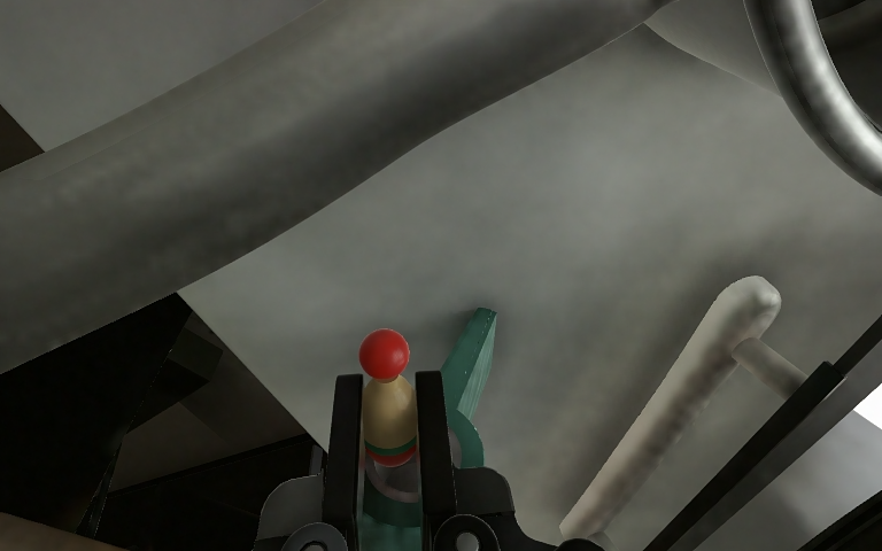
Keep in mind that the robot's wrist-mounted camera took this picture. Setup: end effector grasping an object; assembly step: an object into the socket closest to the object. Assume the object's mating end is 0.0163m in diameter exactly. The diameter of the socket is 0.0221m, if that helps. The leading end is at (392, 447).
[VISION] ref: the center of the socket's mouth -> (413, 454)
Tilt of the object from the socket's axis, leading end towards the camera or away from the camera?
towards
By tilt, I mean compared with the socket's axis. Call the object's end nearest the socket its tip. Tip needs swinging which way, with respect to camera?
Away from the camera.
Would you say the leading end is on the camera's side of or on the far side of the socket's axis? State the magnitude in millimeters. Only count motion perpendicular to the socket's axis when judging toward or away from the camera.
camera's side, 0.3 mm
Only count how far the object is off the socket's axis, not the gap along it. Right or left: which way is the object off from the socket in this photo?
It's off to the left.
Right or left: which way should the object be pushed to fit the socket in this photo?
It should be pushed to the right.
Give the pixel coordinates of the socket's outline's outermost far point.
(410, 420)
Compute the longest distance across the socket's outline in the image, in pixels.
79 px
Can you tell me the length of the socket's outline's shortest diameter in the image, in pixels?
71 px
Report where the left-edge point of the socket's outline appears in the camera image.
(373, 459)
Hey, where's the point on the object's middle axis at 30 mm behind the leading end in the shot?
(385, 369)
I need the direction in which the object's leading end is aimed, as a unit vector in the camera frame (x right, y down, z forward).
[0.00, 0.83, 0.56]
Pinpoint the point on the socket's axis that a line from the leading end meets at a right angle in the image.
(412, 444)
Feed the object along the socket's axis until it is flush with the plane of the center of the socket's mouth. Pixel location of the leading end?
(393, 457)
